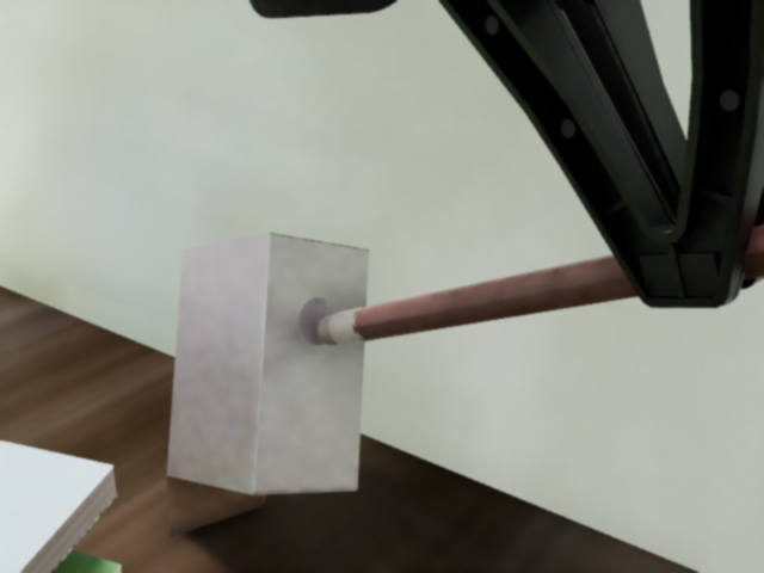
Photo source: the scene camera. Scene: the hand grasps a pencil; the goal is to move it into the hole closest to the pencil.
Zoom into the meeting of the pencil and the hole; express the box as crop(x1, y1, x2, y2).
crop(300, 260, 440, 400)
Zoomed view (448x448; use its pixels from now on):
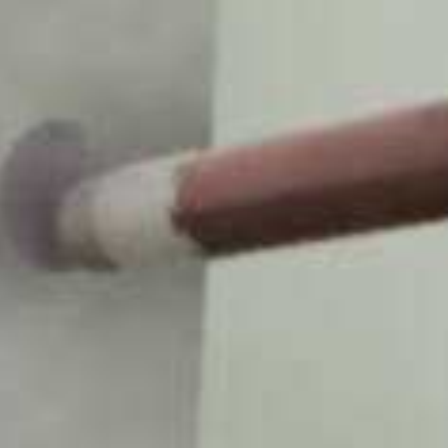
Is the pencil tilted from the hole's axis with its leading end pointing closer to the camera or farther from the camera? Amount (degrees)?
0 degrees
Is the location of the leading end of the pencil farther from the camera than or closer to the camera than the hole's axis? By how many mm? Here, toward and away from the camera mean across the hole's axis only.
1.2 mm closer
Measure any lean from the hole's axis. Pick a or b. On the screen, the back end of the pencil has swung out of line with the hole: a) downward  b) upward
b
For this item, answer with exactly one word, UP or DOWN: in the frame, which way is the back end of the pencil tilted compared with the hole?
UP
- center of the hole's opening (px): x=61, y=196
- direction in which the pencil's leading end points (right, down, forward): [-0.61, 0.14, 0.78]
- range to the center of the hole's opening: 21.9 cm
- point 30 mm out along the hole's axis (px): x=317, y=182
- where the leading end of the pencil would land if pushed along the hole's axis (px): x=49, y=228
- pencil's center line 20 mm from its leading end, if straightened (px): x=259, y=220
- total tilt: 5 degrees
